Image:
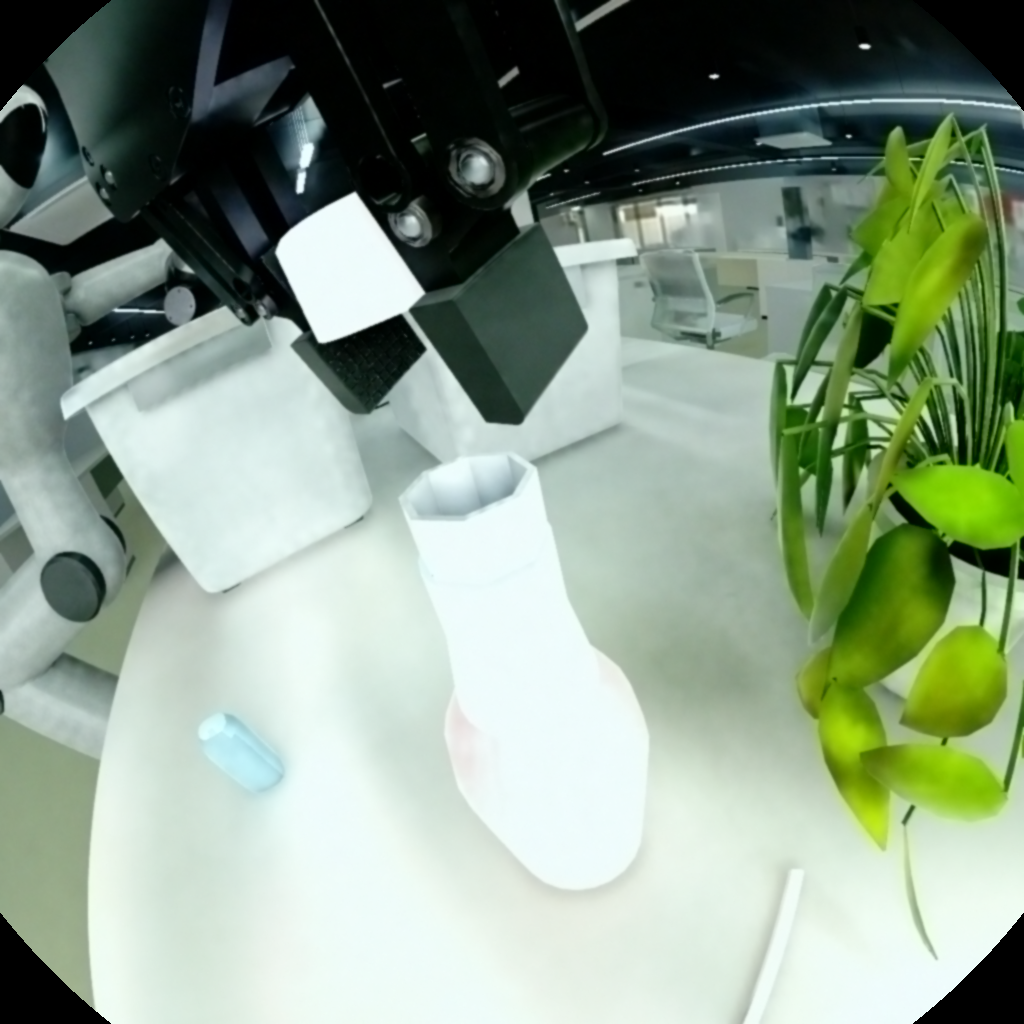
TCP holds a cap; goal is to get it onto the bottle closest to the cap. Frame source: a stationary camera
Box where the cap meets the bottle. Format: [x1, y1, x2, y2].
[230, 130, 660, 560]
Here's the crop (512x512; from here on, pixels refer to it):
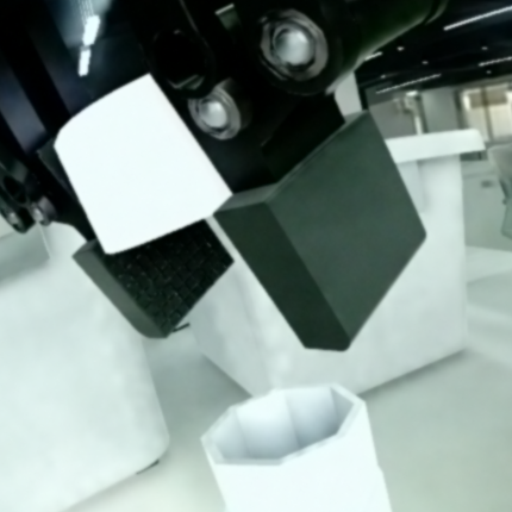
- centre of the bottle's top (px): [280, 419]
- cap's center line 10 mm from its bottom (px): [185, 128]
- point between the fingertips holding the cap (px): [251, 274]
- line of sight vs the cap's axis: 85°
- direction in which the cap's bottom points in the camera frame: [0.31, 0.75, 0.58]
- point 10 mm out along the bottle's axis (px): [262, 357]
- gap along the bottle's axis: 32.3 mm
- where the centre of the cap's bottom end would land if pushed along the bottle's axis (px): [277, 421]
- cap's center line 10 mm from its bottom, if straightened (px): [195, 124]
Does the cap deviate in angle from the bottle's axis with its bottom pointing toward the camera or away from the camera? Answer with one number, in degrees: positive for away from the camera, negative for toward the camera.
4
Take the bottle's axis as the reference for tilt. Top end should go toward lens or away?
away
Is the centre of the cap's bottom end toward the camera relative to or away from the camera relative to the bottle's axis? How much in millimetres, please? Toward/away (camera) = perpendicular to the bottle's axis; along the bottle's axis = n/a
toward, 0.1 mm
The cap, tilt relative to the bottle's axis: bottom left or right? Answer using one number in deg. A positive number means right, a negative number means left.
7
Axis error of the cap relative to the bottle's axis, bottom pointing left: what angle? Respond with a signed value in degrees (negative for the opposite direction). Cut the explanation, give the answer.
-7
